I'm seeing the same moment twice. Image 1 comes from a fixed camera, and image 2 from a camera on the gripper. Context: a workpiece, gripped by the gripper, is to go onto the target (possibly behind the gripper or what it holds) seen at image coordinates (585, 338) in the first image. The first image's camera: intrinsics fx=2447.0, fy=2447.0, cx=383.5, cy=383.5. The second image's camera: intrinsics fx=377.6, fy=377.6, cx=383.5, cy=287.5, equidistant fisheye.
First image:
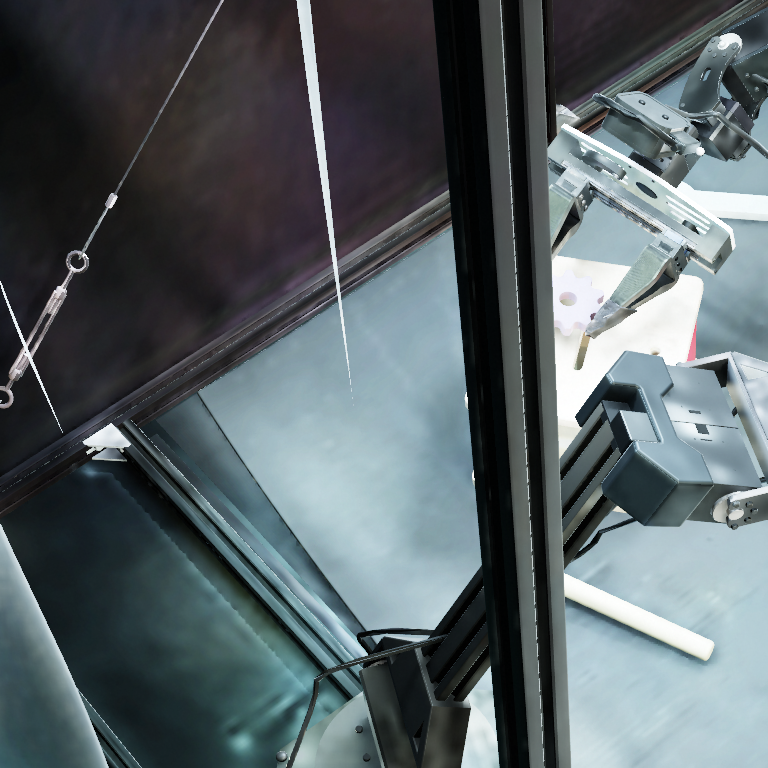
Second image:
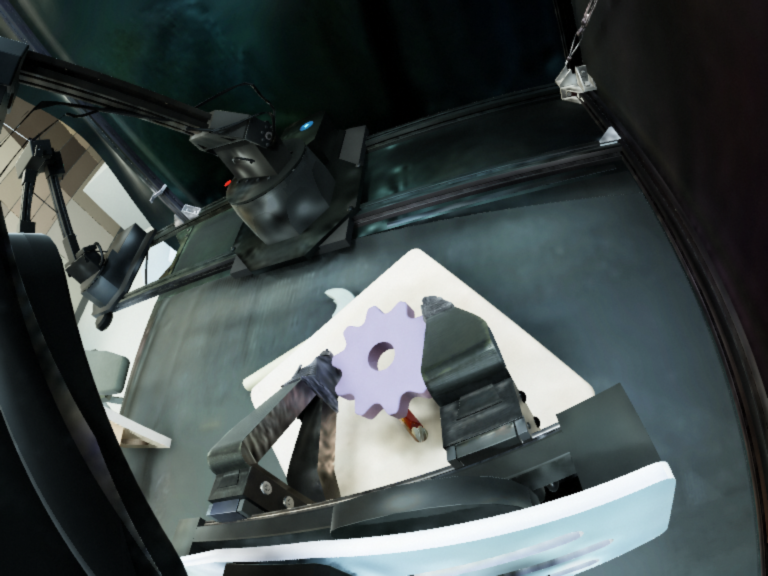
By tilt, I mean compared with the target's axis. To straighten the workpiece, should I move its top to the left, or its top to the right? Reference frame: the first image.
Top to the left

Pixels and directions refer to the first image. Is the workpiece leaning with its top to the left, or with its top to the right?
Top to the right

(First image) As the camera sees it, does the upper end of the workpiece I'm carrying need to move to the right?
No

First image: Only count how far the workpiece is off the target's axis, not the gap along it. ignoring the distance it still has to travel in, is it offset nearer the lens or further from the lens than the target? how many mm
further from the lens, 6.4 mm

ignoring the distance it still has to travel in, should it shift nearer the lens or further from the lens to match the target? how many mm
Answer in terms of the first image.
nearer the lens, 6.4 mm

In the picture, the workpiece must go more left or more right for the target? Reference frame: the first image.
More right
